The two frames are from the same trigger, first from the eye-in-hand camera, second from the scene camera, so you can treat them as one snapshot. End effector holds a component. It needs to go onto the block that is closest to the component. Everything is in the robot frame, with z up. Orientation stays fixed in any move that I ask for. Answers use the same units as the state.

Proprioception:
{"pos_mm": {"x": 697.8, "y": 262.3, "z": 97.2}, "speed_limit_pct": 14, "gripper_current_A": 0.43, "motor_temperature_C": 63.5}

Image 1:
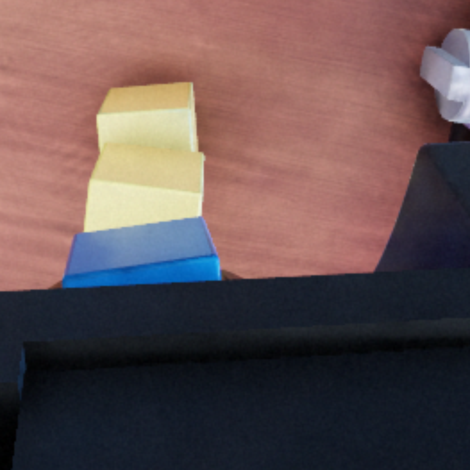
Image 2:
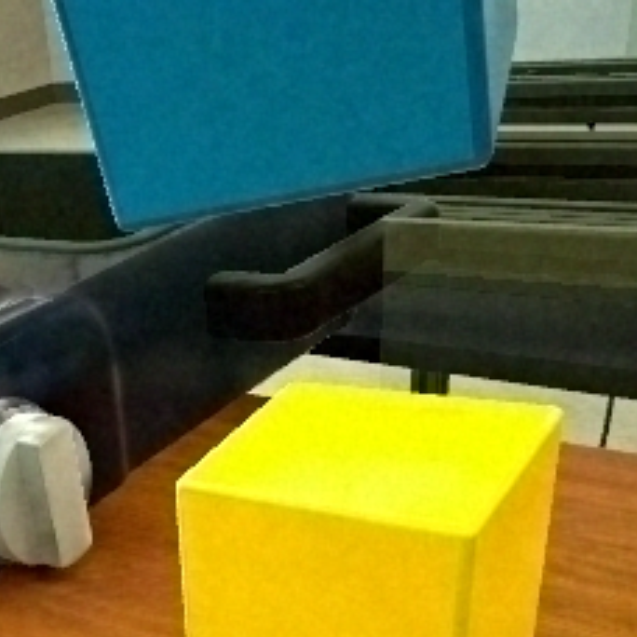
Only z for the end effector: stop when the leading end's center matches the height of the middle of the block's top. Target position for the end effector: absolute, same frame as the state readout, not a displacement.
{"x": 697.8, "y": 262.3, "z": 68.0}
